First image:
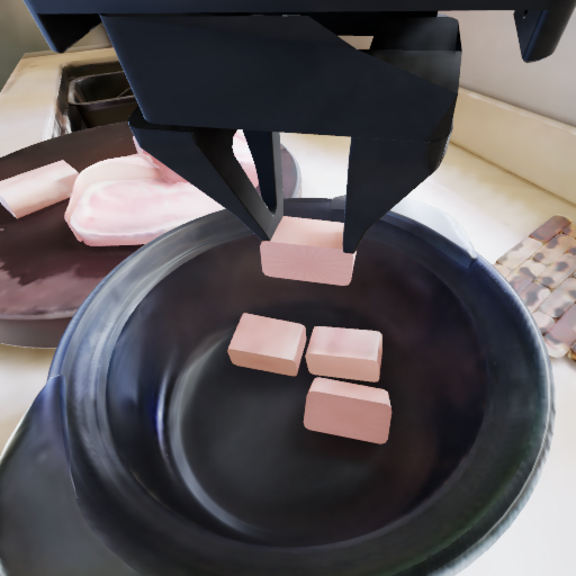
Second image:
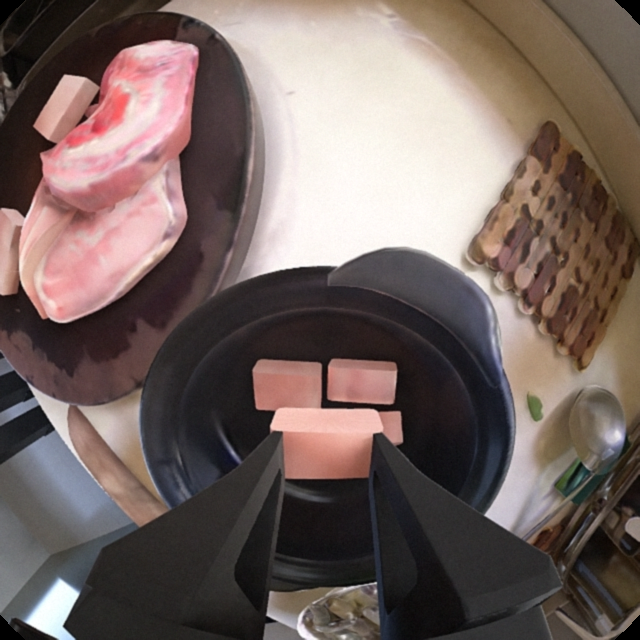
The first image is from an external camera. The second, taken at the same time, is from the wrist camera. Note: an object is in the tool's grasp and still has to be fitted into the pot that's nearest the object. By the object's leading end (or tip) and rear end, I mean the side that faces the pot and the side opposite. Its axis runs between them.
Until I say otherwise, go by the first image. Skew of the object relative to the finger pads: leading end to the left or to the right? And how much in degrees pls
0°
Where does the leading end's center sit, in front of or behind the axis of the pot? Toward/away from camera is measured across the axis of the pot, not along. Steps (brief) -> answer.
The first image: leading end at [310, 267], pot at [289, 310]
The second image: leading end at [326, 431], pot at [320, 481]
Let g be the gap along the axis, d the offset away from the first image's camera, and s the offset to the right in the first image
s ≈ 9.6 mm
In the first image it looks 19.3 mm out along the axis: 0.68 g + 0.73 d - 0.03 s = 19.3
In the second image it looks -20.6 mm out along the axis: 0.64 g - 0.73 d - 0.22 s = -20.6
Solving: g = 0.8 mm, d = 26.1 mm
Answer: behind
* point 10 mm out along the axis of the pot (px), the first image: [287, 293]
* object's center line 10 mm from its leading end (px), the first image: [310, 249]
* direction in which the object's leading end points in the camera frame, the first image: [0.03, 0.74, 0.68]
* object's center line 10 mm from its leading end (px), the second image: [326, 443]
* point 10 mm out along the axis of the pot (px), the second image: [319, 495]
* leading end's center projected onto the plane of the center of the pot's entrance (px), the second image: [327, 430]
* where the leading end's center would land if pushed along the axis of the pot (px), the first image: [310, 268]
